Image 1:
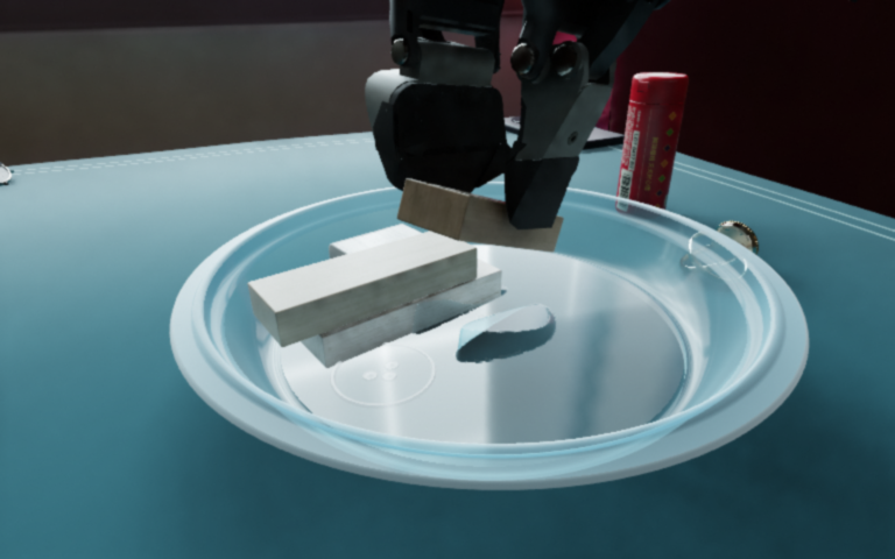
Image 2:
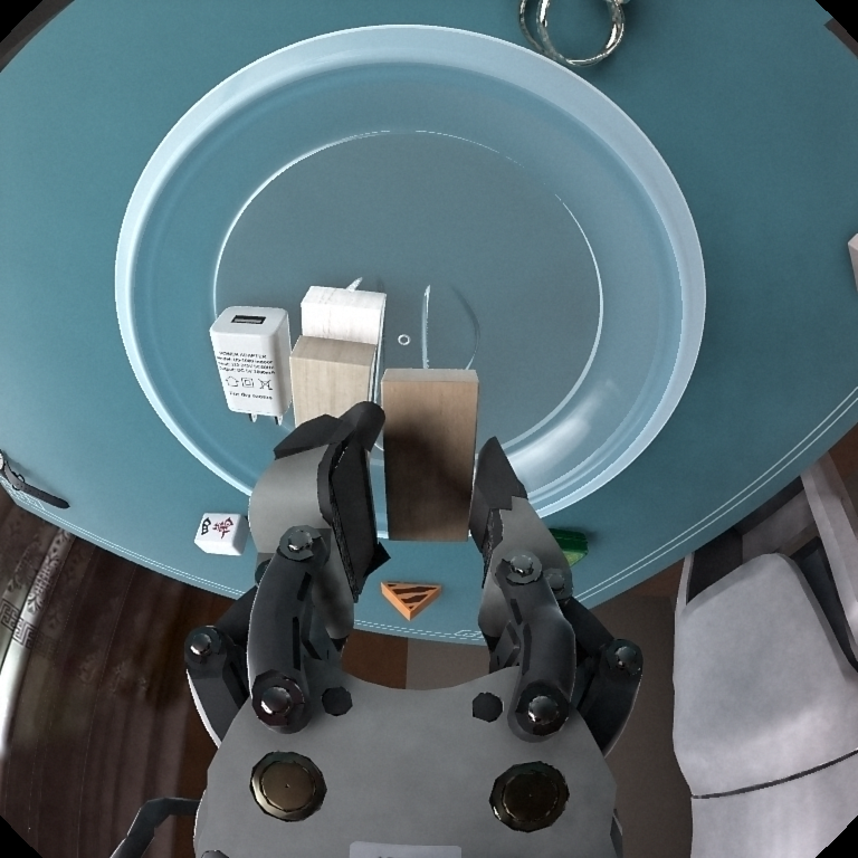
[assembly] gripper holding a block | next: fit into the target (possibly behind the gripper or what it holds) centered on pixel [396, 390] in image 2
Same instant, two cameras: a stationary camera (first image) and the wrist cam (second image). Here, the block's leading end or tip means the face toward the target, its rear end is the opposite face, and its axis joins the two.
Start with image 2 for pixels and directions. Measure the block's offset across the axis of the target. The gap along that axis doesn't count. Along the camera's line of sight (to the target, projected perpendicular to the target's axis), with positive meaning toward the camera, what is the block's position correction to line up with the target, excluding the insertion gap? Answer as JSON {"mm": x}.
{"mm": 12.9}

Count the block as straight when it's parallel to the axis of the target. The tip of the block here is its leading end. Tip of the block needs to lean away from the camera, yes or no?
No

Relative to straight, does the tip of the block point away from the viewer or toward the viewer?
away

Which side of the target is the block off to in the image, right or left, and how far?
Right, 13.5 mm

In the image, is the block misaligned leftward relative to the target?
No
